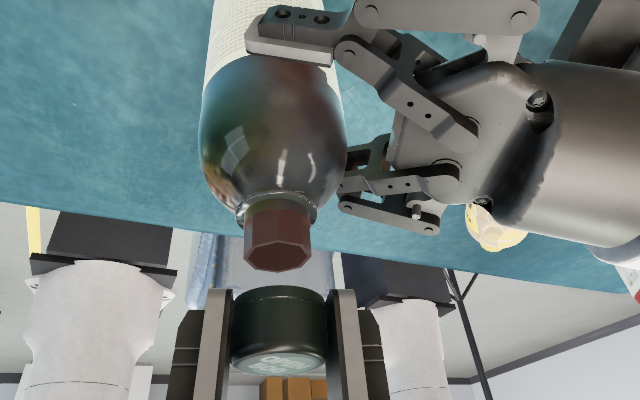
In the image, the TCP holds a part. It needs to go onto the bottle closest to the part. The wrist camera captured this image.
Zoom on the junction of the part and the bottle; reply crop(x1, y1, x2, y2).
crop(120, 200, 320, 400)
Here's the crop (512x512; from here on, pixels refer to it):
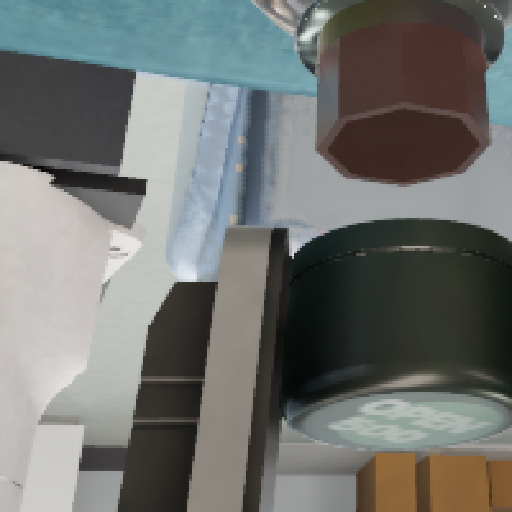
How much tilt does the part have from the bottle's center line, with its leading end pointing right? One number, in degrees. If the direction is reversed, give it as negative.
1
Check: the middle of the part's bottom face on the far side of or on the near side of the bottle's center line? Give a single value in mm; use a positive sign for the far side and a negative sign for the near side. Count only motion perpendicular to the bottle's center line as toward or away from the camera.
-5.3
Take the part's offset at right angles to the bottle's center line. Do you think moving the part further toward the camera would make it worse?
Yes
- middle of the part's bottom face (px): x=408, y=266
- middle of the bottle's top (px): x=403, y=147
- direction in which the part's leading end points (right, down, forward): [-0.06, -0.80, 0.60]
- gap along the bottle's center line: 19.8 mm
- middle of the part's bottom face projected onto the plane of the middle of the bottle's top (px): x=404, y=129
